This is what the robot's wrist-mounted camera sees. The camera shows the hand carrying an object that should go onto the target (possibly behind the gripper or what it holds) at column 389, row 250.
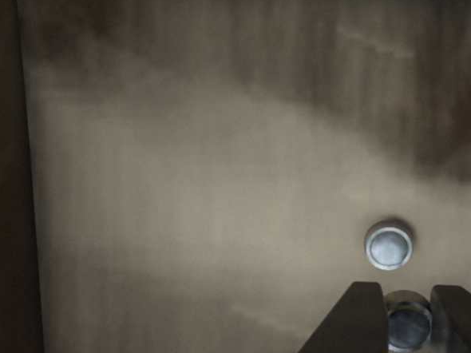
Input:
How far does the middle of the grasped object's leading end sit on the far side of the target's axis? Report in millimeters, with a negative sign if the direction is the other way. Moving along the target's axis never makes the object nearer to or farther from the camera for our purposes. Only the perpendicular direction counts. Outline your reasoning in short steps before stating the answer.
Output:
Leading end at (403, 315), target at (389, 250)
Gap along the axis ≈ 24.8 mm
Pushed straight on, it lands at (386, 241)
Its miss has a component of 9.6 px nearer to the camera
Scale that way ≈ 5.16 px/mm
Offset = 9.6 / 5.16 = 1.9 mm
So: -1.9
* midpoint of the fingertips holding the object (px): (395, 317)
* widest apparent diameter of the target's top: 48 px
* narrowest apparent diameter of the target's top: 44 px
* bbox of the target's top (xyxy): [365, 228, 413, 272]
